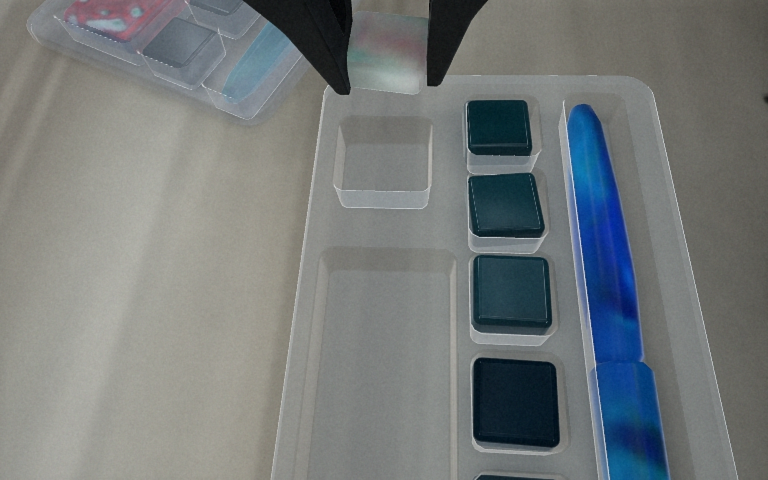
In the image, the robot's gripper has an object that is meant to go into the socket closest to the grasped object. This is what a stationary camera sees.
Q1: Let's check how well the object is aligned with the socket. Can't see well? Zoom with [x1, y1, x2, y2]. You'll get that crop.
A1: [280, 10, 520, 250]
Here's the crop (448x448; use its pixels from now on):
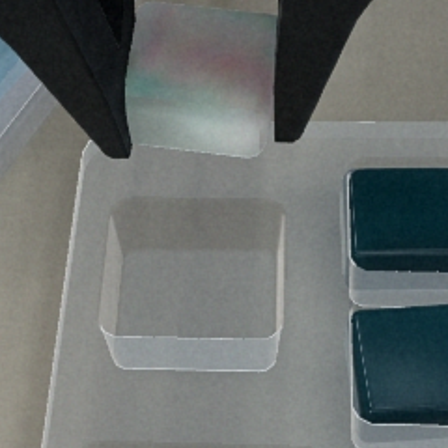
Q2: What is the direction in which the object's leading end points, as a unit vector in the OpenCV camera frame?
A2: [0.06, 0.48, 0.88]
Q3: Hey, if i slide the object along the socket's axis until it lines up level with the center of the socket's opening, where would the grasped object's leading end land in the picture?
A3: (209,243)
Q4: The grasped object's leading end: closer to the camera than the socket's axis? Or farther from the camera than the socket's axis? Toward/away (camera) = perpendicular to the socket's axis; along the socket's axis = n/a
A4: farther
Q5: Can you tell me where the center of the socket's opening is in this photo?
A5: (193,265)
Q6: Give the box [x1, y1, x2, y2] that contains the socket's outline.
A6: [94, 198, 286, 338]
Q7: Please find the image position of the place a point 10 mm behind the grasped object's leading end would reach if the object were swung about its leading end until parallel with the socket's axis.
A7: (197,49)
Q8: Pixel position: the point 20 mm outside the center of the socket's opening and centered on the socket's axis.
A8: (186,181)
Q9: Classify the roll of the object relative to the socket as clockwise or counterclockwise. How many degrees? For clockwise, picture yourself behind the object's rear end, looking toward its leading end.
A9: 8.9° clockwise
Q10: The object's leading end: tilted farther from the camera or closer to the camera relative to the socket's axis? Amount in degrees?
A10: 0.8° closer
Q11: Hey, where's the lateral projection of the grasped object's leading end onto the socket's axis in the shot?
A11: (181,130)
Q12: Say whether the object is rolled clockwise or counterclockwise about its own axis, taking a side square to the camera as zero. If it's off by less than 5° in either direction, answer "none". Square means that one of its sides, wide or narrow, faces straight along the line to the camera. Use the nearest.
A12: clockwise
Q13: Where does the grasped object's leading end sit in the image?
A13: (200,106)
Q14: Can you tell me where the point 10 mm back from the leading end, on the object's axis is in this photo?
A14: (196,48)
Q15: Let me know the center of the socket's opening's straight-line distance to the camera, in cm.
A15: 17.1 cm
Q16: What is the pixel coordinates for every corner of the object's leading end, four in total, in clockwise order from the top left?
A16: (144,51), (286,67), (262,166), (111,147)
